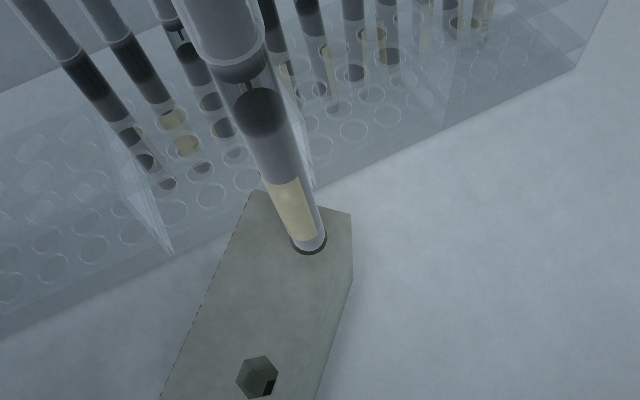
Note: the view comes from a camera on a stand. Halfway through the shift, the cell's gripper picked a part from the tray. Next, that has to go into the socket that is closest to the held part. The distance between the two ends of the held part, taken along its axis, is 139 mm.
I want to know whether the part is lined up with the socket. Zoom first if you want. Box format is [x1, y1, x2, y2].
[240, 140, 360, 260]
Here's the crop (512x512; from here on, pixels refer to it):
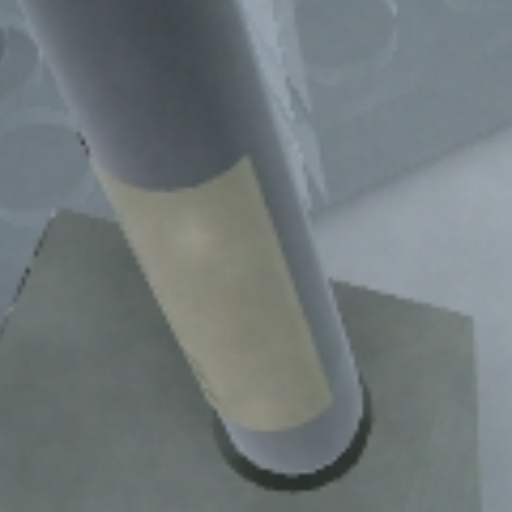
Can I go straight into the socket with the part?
No. Swing the part's back end 4° right, pivoting on its lower end. Move the part 1.9 mm away from the camera. Then push it straight in.
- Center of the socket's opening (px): [294, 415]
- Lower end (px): [299, 421]
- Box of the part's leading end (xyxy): [236, 361, 362, 482]
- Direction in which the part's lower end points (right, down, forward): [0.13, 0.44, 0.89]
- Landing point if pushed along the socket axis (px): [302, 438]
